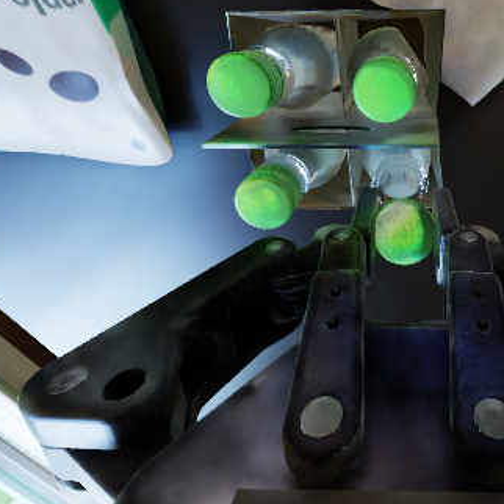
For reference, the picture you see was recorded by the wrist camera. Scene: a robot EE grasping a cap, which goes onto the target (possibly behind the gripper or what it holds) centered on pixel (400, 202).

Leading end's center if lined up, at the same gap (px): (400, 210)

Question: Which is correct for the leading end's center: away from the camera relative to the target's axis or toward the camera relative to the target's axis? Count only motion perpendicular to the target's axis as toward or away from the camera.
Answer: Away

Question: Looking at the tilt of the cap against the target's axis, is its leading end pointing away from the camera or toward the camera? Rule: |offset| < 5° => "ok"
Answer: Away

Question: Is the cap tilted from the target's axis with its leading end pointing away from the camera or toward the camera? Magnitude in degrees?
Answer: Away, 23°

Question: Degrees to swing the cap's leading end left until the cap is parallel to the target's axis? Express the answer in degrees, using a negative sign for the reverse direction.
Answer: -2
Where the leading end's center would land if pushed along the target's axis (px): (402, 218)
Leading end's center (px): (403, 227)
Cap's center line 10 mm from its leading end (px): (404, 230)

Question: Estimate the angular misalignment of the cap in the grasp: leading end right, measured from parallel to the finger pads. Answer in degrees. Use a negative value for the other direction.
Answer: -2
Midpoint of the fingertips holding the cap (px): (404, 208)
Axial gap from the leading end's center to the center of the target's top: 8 mm
